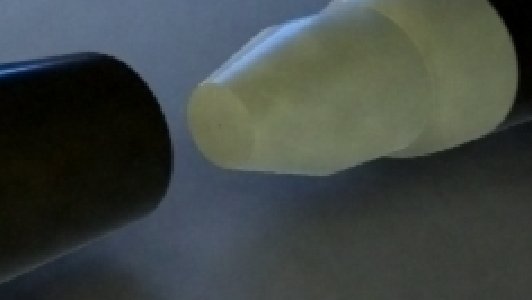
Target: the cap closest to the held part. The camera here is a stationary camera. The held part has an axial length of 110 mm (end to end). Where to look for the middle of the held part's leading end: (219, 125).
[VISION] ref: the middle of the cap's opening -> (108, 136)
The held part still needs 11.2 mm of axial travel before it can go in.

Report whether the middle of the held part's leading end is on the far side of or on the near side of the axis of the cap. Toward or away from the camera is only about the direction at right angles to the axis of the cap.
Near side
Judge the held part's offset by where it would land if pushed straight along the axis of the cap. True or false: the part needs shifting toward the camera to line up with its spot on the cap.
False
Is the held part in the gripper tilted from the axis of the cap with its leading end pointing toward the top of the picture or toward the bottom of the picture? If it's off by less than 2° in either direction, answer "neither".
neither
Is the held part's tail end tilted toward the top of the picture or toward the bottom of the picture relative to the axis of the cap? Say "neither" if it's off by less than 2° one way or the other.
neither
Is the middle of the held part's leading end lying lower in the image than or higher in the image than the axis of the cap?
Lower
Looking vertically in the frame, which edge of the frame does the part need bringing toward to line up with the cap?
The top edge
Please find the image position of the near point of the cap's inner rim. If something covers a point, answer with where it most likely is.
(162, 119)
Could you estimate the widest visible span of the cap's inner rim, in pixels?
169 px
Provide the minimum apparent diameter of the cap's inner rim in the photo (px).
106 px
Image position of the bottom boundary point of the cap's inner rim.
(136, 217)
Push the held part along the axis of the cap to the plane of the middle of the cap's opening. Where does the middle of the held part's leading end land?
(125, 153)
